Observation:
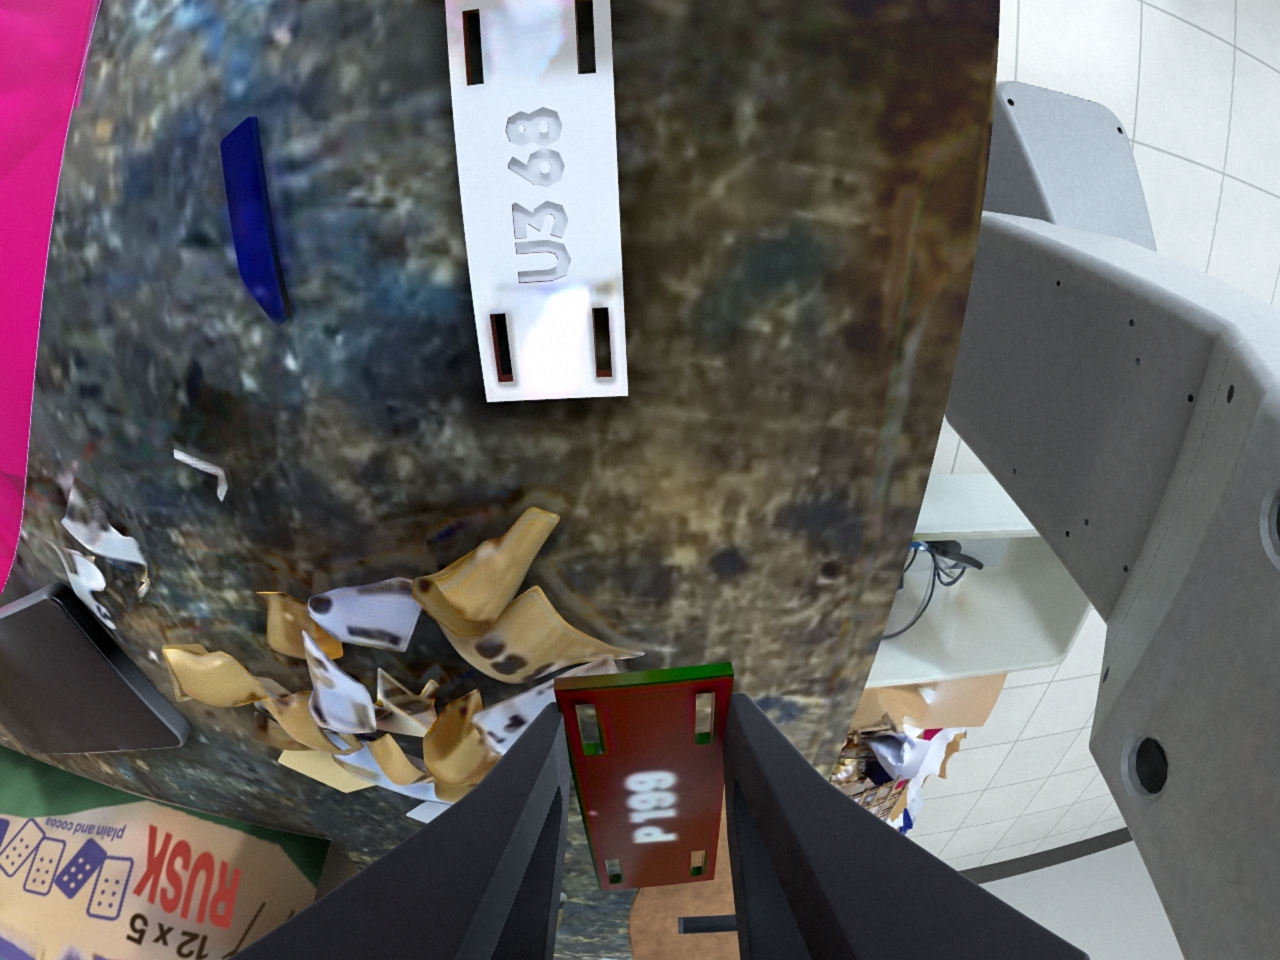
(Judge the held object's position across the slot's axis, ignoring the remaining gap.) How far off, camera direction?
2.7 mm too far from the camera.

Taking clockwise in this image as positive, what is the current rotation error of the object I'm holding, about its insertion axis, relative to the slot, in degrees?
-6°

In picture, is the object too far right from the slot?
No
